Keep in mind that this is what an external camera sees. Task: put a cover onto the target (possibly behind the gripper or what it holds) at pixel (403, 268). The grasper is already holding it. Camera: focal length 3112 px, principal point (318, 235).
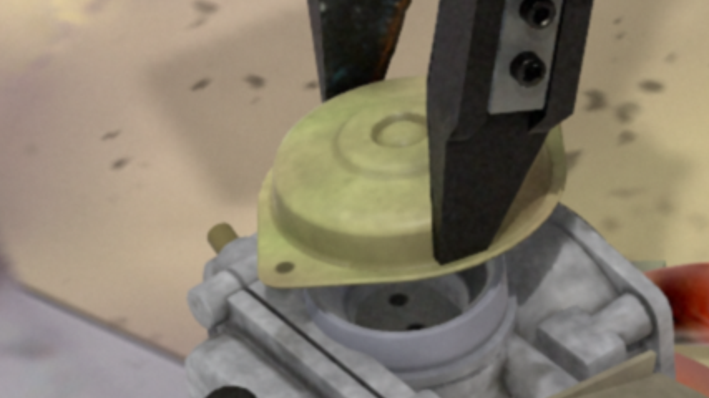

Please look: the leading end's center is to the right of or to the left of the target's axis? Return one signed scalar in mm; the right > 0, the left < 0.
+2.7
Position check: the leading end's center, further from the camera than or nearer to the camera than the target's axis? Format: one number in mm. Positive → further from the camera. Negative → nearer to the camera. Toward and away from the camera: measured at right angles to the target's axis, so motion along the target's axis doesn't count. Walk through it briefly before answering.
Leading end at (411, 188), target at (403, 268)
Gap along the axis ≈ 9.5 mm
Pushed straight on, it lands at (415, 231)
Its miss has a component of 35.8 px further from the camera
Scale that way ≈ 3.84 px/mm
Offset = 35.8 / 3.84 = 9.3 mm
Final answer: +9.3
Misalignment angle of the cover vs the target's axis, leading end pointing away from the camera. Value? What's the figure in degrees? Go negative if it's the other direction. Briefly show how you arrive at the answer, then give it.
Leading end at (411, 188)
10 mm back along its center line: (403, 139)
If it were straight, that would be at (407, 142)
The difference has a component of 2.9 px further from the camera
At about 3.74 px/mm, that's 2.9 / 3.74 = 0.8 mm
Its top leans asin(0.8 / 10) = 5° that way, so its leading end points nearer to the camera
Final answer: -5
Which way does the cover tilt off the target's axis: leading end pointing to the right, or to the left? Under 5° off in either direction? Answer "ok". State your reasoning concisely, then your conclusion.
Leading end at (411, 188)
10 mm back along its center line: (403, 139)
If it were straight, that would be at (407, 142)
The difference has a component of 3.8 px to the left
At about 6.02 px/mm, that's 3.8 / 6.02 = 0.6 mm
Its top leans asin(0.6 / 10) = 3° that way, so its leading end points to the right
Final answer: ok
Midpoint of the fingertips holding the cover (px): (398, 200)
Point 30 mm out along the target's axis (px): (389, 128)
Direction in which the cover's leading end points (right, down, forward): [0.16, 0.80, 0.58]
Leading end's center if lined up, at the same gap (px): (399, 225)
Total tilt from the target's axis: 6°
